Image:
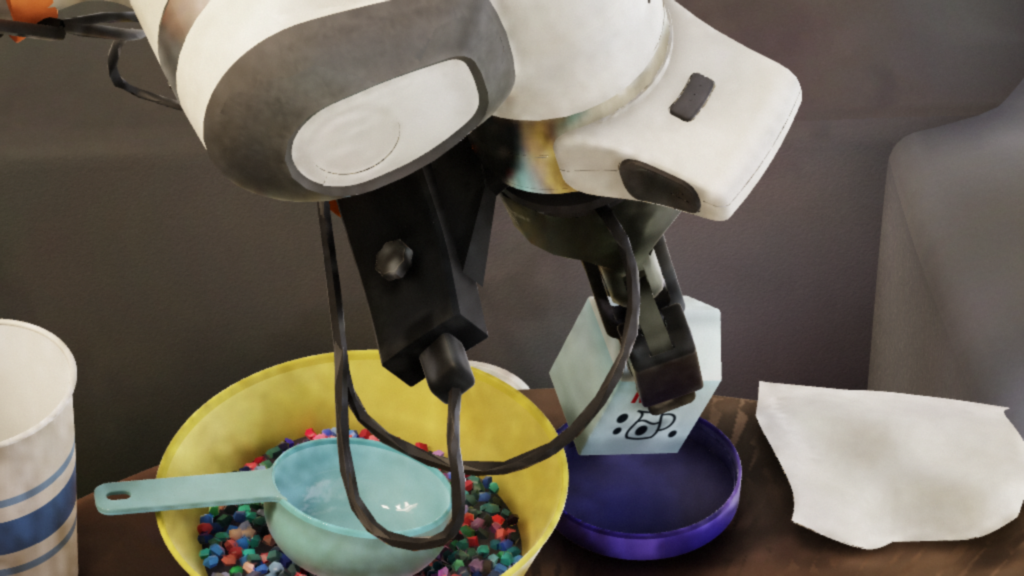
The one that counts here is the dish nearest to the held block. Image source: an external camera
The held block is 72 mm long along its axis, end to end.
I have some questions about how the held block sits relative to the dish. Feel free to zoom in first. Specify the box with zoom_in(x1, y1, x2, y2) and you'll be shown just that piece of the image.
zoom_in(340, 196, 720, 576)
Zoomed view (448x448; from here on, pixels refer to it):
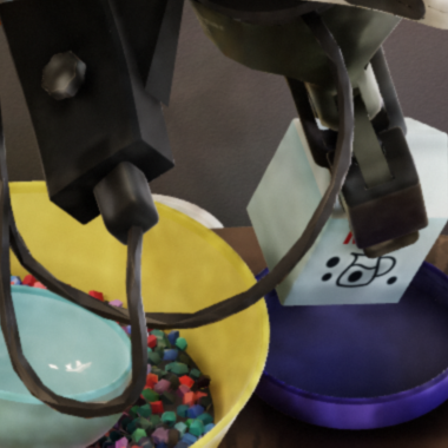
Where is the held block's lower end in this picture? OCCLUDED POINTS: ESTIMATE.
(321, 256)
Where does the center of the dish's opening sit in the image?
(352, 319)
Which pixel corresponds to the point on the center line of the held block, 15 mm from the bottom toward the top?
(334, 232)
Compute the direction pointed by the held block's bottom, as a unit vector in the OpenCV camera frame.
[-0.31, 0.64, 0.70]
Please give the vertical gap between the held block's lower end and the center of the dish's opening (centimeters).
1.42
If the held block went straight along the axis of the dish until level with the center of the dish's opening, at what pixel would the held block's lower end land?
(321, 283)
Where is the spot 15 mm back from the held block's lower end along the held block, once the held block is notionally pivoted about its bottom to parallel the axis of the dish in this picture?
(321, 226)
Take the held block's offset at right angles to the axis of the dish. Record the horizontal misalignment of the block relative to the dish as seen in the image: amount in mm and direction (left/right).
12.2 mm left
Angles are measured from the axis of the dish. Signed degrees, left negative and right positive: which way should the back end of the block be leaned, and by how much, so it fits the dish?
-20°
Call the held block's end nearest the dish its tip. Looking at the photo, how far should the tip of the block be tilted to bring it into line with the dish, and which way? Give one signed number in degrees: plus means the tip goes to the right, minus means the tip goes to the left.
20°
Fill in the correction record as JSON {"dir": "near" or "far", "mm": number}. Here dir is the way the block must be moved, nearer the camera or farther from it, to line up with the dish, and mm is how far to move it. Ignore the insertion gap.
{"dir": "near", "mm": 20.9}
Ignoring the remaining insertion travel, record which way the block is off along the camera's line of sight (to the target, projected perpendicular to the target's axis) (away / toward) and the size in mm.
Away, 20.9 mm
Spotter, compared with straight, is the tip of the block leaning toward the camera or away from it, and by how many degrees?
Away from the camera, 10°
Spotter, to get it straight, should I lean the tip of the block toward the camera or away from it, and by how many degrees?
Toward the camera, 10°
